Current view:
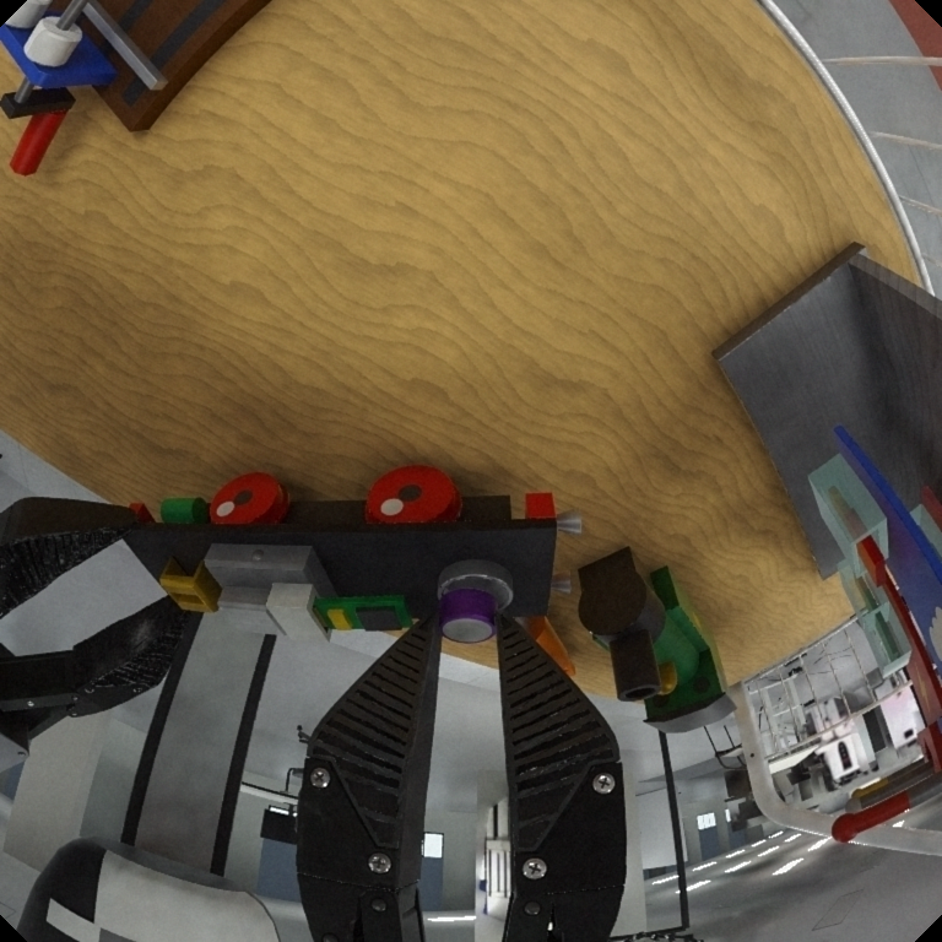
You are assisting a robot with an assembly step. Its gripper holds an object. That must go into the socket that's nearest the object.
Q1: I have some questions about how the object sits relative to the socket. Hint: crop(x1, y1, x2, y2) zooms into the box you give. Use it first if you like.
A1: crop(390, 510, 520, 640)
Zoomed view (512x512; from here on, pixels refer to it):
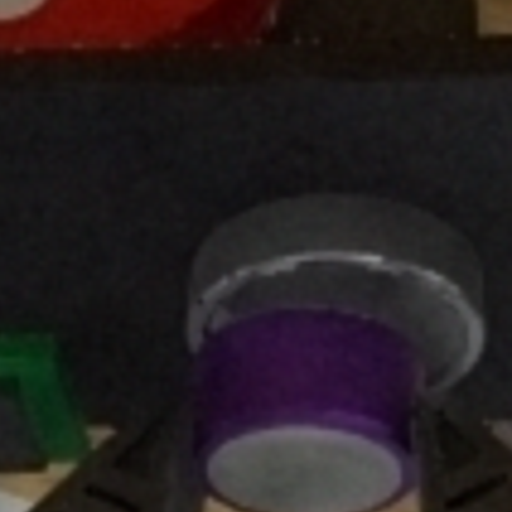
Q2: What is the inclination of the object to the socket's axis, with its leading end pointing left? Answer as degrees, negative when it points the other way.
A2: 0
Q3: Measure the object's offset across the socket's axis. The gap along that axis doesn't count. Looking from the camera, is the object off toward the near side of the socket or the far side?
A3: Far side
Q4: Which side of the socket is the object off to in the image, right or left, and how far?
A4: Left, 2.1 mm
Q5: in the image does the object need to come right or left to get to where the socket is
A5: right
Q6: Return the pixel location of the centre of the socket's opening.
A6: (335, 340)
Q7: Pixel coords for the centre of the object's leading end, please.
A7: (307, 365)
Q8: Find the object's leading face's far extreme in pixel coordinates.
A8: (307, 422)
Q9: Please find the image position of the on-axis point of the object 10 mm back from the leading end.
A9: (304, 475)
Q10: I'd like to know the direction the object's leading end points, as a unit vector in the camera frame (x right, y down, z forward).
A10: [0.02, -0.65, 0.76]
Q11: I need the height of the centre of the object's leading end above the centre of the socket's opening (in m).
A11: 0.0002 m
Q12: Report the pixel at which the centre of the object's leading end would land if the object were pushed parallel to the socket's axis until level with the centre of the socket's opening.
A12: (307, 363)
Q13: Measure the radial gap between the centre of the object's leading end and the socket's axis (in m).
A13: 0.0040 m
